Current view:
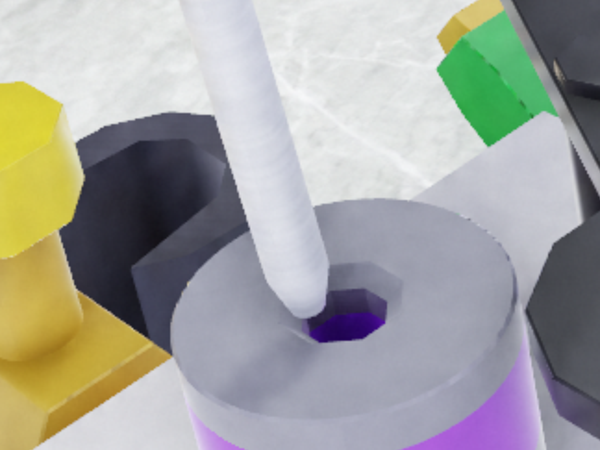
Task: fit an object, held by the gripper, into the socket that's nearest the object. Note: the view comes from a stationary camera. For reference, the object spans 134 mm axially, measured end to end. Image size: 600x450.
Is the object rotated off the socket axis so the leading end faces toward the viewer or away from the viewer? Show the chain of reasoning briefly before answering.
If it were straight, the object would be seen about 52° from end-on
It's seen about 50° from end-on
Its upper end leans 52 - 50 = 2° toward the viewer, so its leading end points away from the viewer
Answer: Away

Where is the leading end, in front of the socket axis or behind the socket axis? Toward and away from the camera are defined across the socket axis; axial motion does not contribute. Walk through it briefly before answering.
Leading end at [308, 308], socket at [341, 302]
Gap along the axis ≈ 2.4 mm
Pushed straight in, it lands at [314, 332]
Its miss has a component of 23.9 px toward the viewer
Scale that way ≈ 7.89 px/mm
Offset = 23.9 / 7.89 = 3.0 mm
Answer: In front

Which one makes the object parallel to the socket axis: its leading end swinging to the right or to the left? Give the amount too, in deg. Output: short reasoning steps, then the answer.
Leading end at [308, 308]
20 mm back along its center line: [247, 105]
If it were straight, that would be at [259, 95]
The difference has a component of 13.8 px to the left
At about 13.68 px/mm, that's 13.8 / 13.68 = 1.0 mm
Its upper end leans asin(1.0 / 20) = 3° that way, so its leading end points to the right
Answer: Left, 3°
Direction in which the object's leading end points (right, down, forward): [0.25, 0.82, 0.52]
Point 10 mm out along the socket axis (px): [318, 200]
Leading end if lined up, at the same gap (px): [335, 278]
